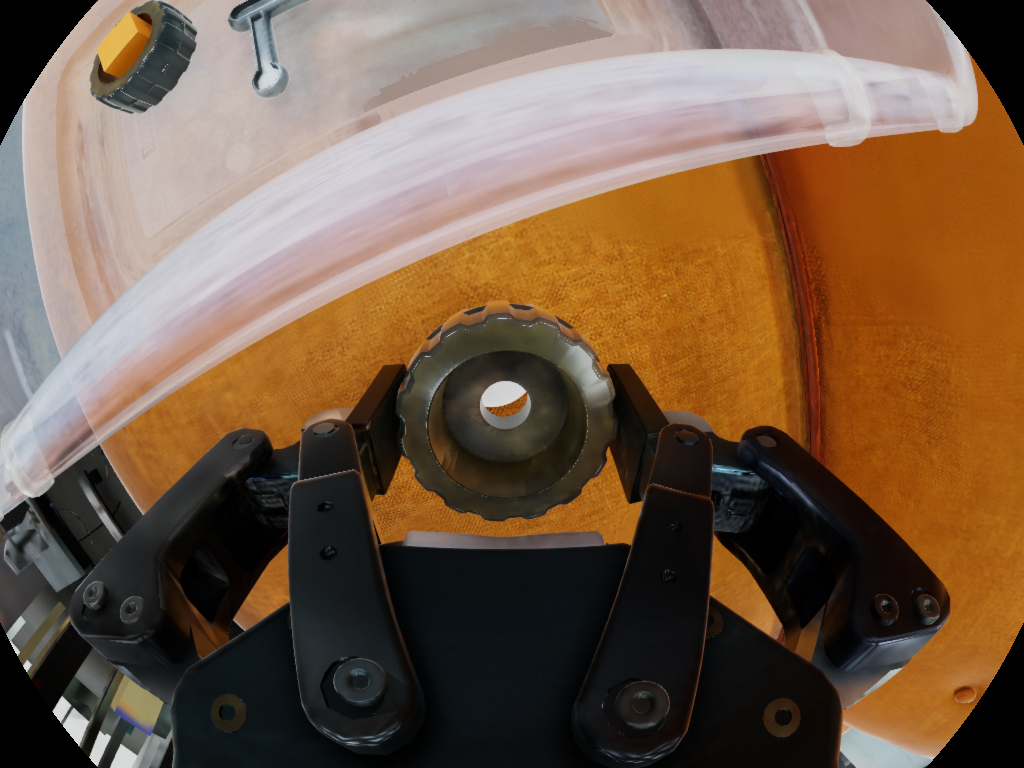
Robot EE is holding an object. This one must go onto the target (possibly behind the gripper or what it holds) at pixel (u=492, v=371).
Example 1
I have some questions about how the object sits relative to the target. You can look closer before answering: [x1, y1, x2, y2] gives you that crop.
[390, 240, 640, 490]
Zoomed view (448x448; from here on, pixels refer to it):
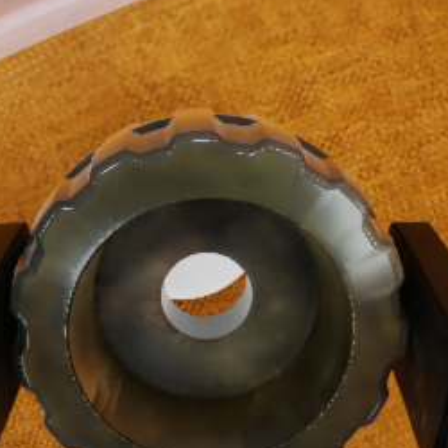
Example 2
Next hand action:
Swing the object's tail end 3° to the far side, pivoting on its leading end. Move the object 0.27 cm left and 0.75 cm to the near side. Then guide it straight on.
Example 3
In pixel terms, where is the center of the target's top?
[183, 235]
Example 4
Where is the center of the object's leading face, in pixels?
[204, 276]
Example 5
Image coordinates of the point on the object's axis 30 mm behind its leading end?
[210, 336]
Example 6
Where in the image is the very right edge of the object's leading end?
[367, 252]
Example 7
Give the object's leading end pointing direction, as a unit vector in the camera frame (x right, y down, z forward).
[-0.05, -0.26, 0.96]
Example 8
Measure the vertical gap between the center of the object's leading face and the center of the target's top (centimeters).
0.26 cm
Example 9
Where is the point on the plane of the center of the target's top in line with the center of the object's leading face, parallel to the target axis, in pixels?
[203, 271]
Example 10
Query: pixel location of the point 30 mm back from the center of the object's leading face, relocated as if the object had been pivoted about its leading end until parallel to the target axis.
[217, 347]
